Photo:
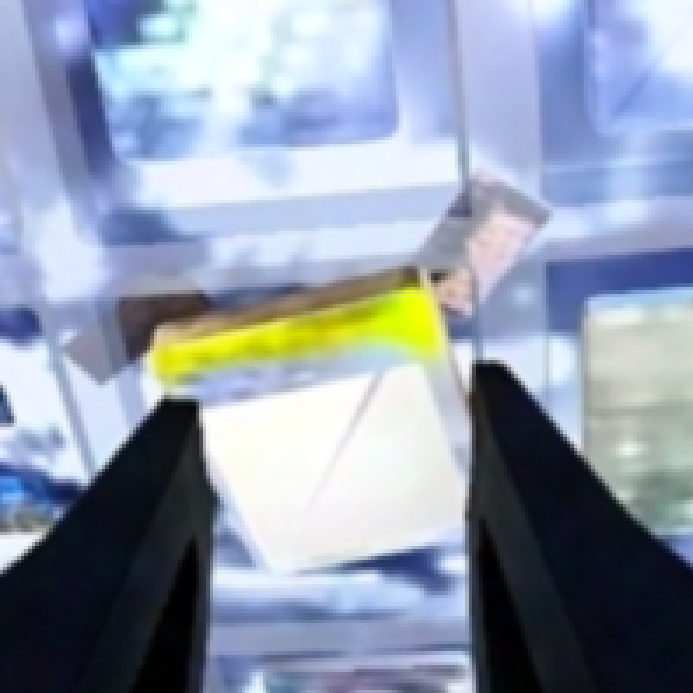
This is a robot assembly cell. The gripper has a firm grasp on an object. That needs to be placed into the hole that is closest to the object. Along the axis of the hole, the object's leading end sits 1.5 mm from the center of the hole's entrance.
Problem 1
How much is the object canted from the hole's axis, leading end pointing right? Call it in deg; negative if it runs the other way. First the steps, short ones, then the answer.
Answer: Leading end at (336, 418)
10 mm back along its center line: (334, 490)
If it were straight, that would be at (332, 485)
The difference has a component of 2.3 px right
At about 10.95 px/mm, that's 2.3 / 10.95 = 0.2 mm
Its rear end leans asin(0.2 / 10) = 1° that way, so its leading end points left
So: -1
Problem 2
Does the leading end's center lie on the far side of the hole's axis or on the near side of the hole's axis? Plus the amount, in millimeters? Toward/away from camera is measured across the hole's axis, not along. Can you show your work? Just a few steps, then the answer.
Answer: Leading end at (336, 418), hole at (313, 473)
Gap along the axis ≈ 1.5 mm
Pushed straight in, it lands at (336, 409)
Its miss has a component of 65.6 px to the near side
Scale that way ≈ 7.52 px/mm
Offset = 65.6 / 7.52 = 8.7 mm
So: near side, 8.7 mm
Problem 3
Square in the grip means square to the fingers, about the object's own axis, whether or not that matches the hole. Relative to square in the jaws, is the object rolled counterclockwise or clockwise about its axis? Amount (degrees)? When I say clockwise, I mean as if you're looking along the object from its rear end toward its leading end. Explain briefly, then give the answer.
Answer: Across its leading end, its midline runs from (211, 444) to (466, 388)
Square in the fingers, that would run from (203, 416) to (469, 417)
So it's rolled about 17° counterclockwise
So: counterclockwise, 17 degrees
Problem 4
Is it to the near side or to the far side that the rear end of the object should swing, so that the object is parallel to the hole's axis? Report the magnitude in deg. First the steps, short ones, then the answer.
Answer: If it were straight, the object would be seen about 39° from end-on
It's seen about 42° from end-on
Its rear end leans 42 - 39 = 3° to the far side, so its leading end points to the near side
So: near side, 3 degrees
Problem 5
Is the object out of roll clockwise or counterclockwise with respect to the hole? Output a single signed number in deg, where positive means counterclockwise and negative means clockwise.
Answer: +11
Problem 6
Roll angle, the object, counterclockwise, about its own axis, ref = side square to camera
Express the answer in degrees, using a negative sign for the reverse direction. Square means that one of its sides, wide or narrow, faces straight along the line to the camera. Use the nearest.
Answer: +19
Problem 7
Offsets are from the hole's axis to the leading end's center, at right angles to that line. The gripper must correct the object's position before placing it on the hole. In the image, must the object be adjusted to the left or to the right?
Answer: To the left
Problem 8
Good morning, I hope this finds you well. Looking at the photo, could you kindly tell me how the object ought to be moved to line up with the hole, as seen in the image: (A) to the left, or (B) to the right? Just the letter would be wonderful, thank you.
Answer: A
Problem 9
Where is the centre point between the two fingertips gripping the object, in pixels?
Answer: (339, 418)
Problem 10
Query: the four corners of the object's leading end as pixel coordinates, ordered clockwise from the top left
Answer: (150, 322), (423, 255), (502, 499), (265, 547)
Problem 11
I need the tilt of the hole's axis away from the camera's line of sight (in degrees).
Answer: 41 degrees
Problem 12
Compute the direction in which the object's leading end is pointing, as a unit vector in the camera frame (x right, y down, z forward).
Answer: [0.03, -0.50, 0.87]
